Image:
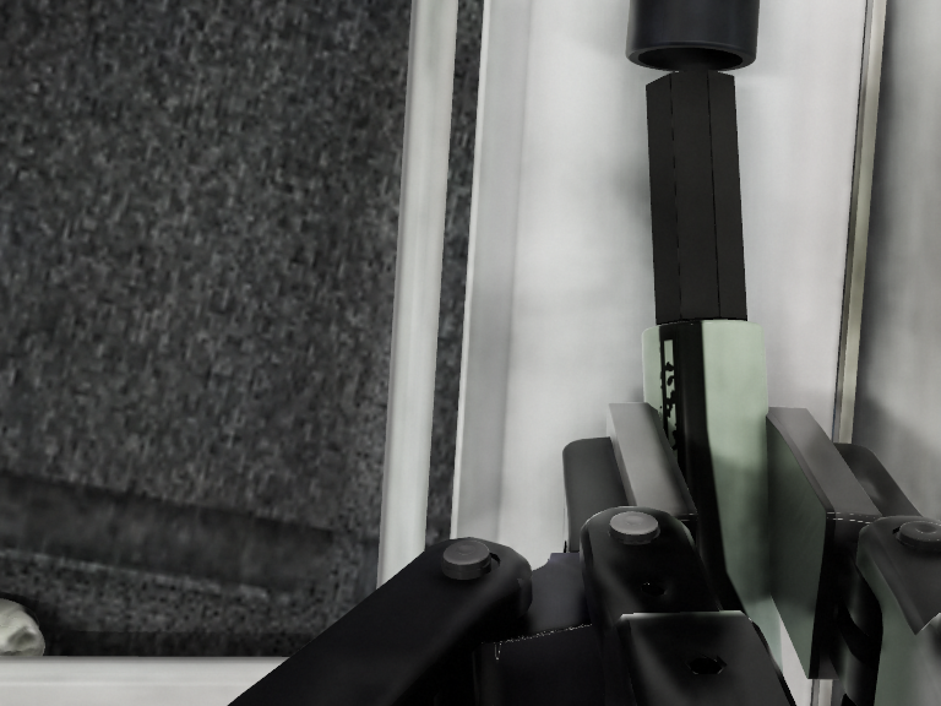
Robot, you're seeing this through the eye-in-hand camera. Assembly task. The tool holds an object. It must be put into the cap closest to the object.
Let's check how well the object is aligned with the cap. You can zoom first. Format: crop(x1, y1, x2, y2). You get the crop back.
crop(450, 0, 890, 440)
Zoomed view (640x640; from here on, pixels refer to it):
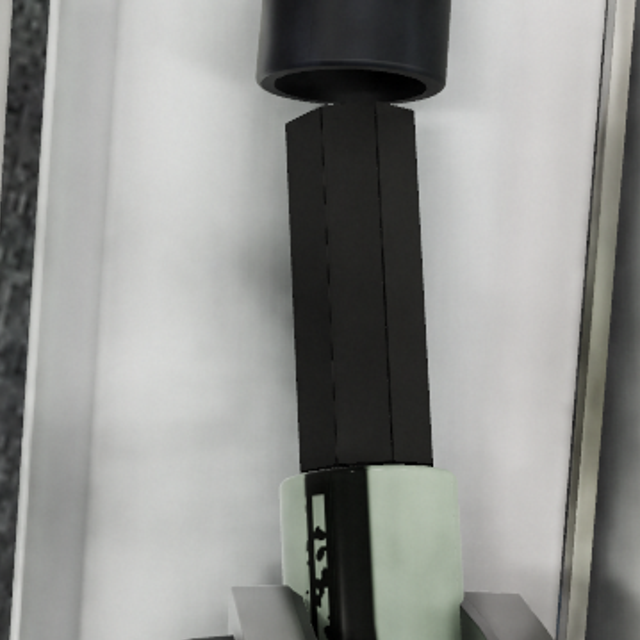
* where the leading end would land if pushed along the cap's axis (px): (352, 94)
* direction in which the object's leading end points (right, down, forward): [-0.02, -0.99, 0.13]
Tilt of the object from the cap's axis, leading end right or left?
left
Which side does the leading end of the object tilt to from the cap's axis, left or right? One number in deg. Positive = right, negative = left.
-7
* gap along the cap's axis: 3.3 mm
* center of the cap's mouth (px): (349, 86)
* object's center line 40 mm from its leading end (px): (368, 511)
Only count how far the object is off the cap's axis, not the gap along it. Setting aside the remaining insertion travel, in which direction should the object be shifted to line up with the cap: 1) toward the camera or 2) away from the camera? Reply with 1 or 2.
1
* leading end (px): (350, 126)
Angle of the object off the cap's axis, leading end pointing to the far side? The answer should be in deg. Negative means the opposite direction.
+9
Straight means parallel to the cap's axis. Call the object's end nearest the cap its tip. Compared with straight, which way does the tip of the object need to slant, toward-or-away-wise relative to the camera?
Toward the camera
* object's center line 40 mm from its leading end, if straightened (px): (320, 513)
